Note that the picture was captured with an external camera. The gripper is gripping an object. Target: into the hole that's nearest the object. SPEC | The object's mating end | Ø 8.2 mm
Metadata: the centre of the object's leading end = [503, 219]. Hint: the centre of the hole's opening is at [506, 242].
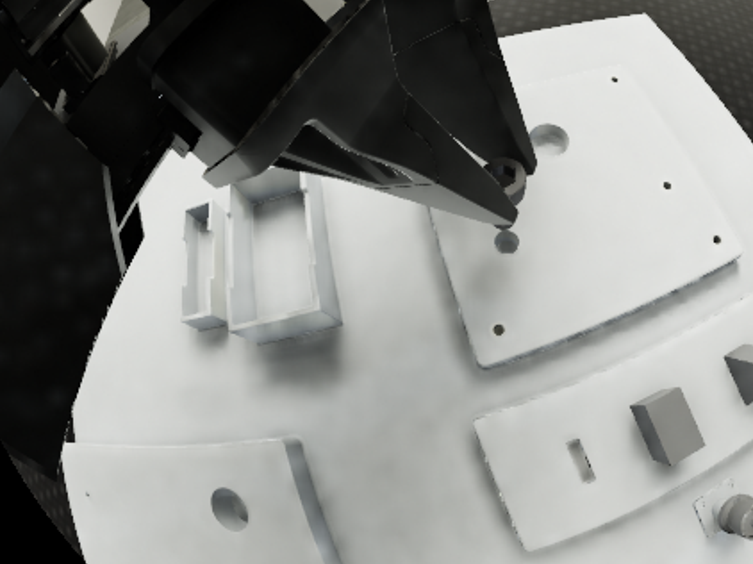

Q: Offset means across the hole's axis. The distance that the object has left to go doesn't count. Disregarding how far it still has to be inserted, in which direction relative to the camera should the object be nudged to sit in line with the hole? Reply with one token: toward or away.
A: toward

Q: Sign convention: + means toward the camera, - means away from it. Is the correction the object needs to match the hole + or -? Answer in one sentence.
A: The correction is +.

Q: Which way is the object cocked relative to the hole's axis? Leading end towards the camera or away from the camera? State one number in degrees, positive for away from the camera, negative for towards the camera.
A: +1.0

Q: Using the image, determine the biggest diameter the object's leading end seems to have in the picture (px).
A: 25

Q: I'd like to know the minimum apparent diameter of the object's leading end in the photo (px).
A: 22

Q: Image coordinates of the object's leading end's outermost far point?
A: [503, 208]

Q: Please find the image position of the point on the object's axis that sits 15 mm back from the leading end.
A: [503, 198]

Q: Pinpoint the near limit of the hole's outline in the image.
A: [506, 253]

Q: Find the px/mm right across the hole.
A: 2.8

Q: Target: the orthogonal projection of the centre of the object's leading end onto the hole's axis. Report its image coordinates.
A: [506, 229]

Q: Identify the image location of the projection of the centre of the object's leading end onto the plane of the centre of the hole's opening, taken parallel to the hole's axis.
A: [503, 232]

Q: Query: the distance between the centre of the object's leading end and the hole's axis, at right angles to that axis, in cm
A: 0.40
